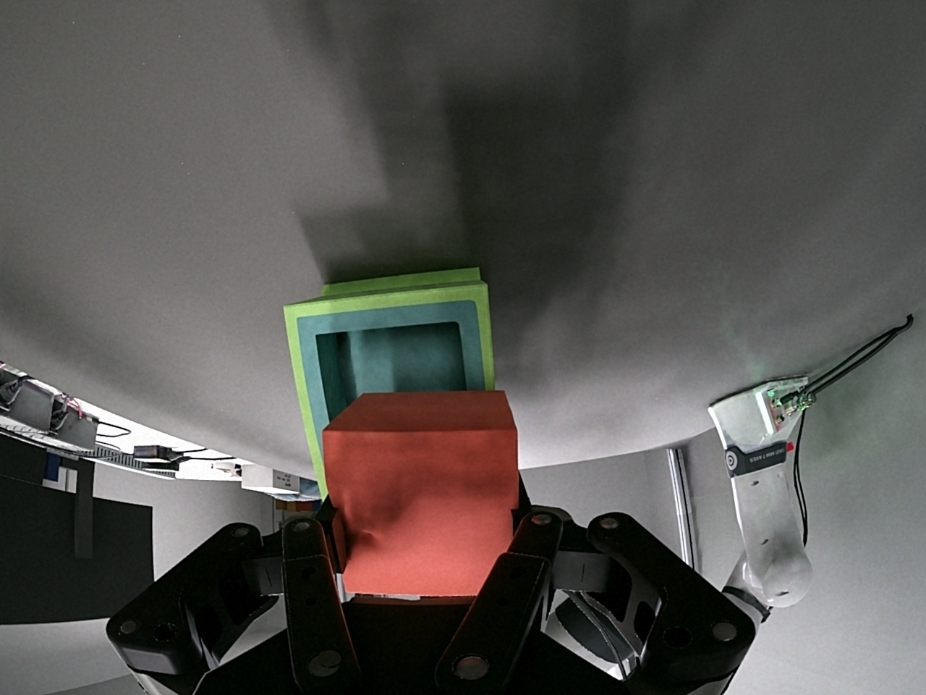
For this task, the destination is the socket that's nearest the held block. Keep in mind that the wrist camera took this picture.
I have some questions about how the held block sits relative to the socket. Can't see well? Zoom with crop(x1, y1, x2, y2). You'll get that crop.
crop(220, 280, 570, 630)
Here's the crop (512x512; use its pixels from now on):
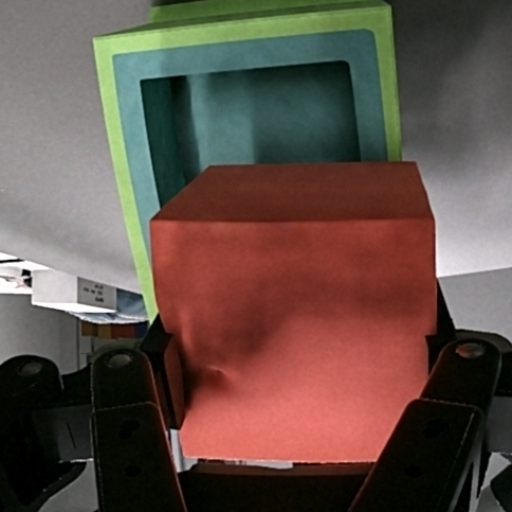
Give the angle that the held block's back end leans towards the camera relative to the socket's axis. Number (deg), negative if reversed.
5
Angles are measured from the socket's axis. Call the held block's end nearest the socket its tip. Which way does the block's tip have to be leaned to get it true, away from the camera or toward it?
Toward
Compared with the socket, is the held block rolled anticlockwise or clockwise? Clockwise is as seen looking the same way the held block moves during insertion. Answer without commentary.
clockwise
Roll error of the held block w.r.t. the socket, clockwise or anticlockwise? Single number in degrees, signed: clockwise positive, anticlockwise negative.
3
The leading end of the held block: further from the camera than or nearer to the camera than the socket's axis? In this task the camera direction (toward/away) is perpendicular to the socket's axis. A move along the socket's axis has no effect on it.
further
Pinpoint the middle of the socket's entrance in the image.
[255, 179]
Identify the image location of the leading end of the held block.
[317, 267]
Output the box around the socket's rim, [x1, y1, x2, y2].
[137, 59, 370, 281]
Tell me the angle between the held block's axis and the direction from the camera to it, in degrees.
23°
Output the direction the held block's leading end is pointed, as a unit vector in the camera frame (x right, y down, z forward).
[-0.01, -0.12, 0.99]
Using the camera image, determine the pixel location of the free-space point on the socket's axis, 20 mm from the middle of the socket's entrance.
[244, 204]
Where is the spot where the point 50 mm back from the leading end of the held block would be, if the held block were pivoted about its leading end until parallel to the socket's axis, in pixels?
[306, 368]
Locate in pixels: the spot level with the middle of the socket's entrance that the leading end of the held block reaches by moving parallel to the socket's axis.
[318, 259]
